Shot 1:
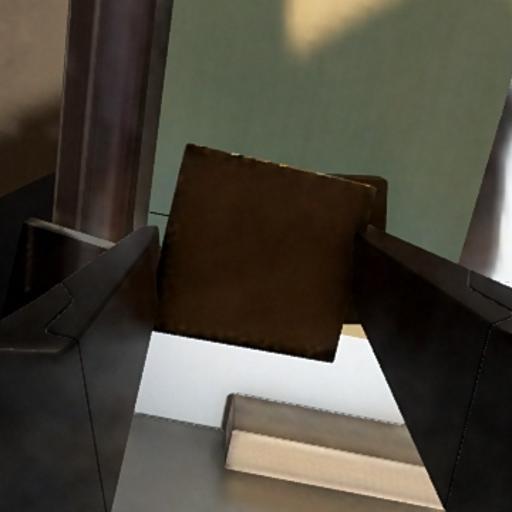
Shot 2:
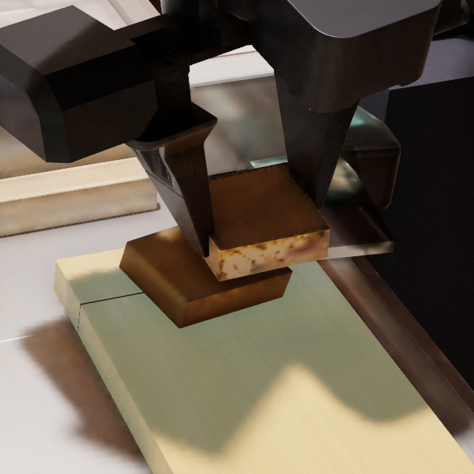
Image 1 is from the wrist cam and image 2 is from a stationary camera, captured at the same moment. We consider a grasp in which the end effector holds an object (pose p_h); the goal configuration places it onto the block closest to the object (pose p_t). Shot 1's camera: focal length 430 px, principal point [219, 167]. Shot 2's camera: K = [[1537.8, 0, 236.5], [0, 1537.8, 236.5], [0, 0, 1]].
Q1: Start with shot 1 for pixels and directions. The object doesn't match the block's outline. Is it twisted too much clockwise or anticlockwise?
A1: clockwise
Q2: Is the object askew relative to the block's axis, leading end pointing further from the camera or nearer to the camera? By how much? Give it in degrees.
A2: 2 degrees nearer
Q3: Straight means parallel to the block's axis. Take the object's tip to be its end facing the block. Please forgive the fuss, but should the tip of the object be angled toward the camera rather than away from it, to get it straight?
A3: No
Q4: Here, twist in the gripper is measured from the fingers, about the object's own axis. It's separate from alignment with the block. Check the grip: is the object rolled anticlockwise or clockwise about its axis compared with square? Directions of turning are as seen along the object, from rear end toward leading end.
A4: clockwise
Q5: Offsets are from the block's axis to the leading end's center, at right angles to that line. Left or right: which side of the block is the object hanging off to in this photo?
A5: left
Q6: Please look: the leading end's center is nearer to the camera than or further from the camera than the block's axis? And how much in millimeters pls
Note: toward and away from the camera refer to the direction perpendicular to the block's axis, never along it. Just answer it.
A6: 8.2 mm nearer
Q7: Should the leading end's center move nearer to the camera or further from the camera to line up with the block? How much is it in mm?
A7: 8.2 mm further
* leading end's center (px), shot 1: [250, 241]
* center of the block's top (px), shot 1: [302, 251]
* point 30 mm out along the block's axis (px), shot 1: [319, 306]
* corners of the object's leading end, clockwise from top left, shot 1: [184, 140], [361, 181], [312, 337], [148, 302]
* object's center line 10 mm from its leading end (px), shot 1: [252, 257]
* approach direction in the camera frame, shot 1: [0.07, -0.20, 0.98]
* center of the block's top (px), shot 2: [209, 255]
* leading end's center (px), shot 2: [251, 237]
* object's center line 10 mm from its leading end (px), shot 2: [252, 215]
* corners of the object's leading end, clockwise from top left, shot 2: [173, 213], [285, 192], [329, 260], [210, 284]
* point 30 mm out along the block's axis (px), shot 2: [214, 190]
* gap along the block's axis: 7.5 mm
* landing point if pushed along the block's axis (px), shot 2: [249, 252]
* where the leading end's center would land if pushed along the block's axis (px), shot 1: [249, 232]
